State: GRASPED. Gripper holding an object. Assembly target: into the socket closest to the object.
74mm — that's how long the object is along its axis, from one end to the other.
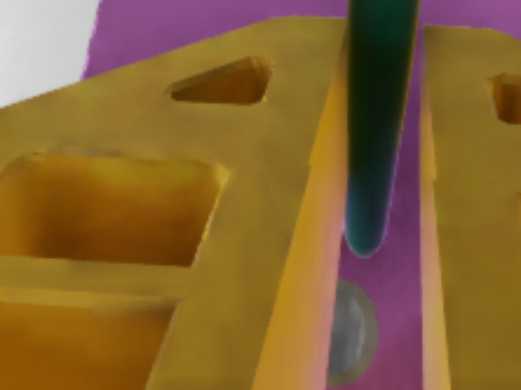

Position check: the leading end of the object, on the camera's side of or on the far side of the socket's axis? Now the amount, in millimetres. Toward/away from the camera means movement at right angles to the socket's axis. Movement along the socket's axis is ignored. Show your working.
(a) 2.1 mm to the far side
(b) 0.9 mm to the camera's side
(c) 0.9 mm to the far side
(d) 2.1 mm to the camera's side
Leading end at (363, 249), socket at (306, 327)
Gap along the axis ≈ 8.1 mm
Pushed straight in, it lands at (357, 307)
Its miss has a component of 25.5 px away from the camera
Scale that way ≈ 12.29 px/mm
Offset = 25.5 / 12.29 = 2.1 mm
Final answer: a
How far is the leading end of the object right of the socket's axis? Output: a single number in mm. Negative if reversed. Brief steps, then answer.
Leading end at (363, 249), socket at (306, 327)
Gap along the axis ≈ 8.1 mm
Pushed straight in, it lands at (357, 307)
Its miss has a component of 48.5 px right
Scale that way ≈ 13.04 px/mm
Offset = 48.5 / 13.04 = 3.7 mm
Final answer: 3.7
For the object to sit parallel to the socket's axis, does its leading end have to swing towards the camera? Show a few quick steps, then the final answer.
If it were straight, the object would be seen about 31° from end-on
It's seen about 30° from end-on
Its tail end leans 31 - 30 = 1° towards the camera, so its leading end points away from the camera
Final answer: yes
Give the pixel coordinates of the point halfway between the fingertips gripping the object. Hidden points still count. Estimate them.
(379, 79)
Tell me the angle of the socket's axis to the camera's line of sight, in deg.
28
